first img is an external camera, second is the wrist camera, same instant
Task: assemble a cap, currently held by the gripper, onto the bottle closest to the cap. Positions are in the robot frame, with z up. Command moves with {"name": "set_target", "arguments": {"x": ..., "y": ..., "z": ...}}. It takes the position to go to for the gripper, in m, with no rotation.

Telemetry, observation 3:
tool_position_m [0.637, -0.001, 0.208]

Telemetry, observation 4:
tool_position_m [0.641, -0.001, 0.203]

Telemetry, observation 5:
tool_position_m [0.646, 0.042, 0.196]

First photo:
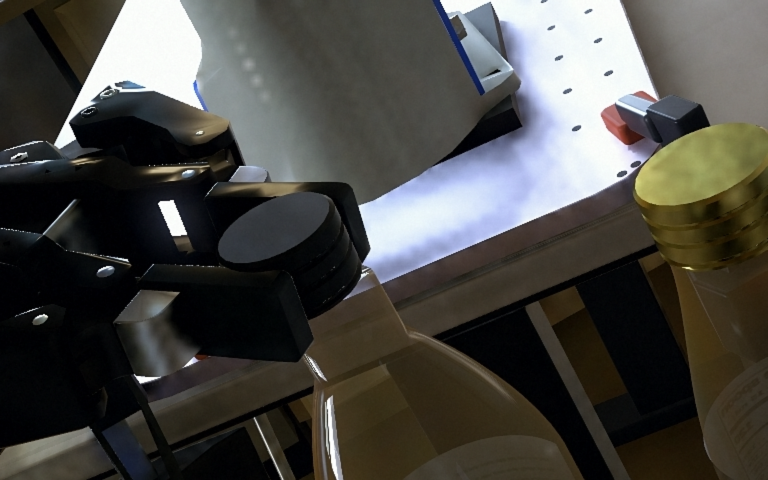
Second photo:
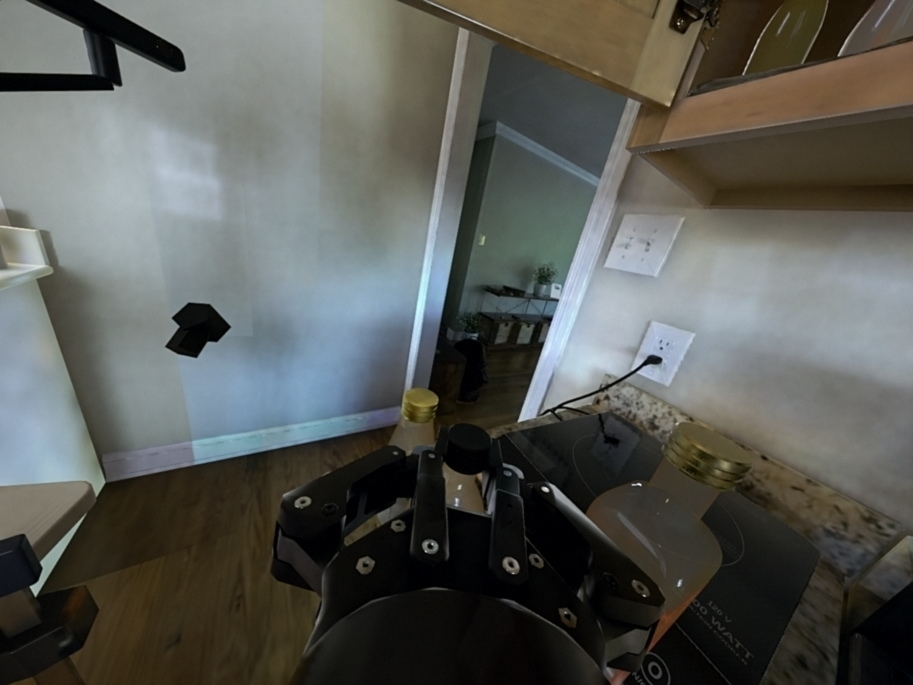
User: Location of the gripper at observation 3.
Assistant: [0.637, -0.001, 0.208]

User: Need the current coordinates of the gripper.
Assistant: [0.646, 0.042, 0.196]

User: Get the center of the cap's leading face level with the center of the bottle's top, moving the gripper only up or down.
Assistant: {"name": "set_target", "arguments": {"x": 0.646, "y": 0.042, "z": 0.191}}
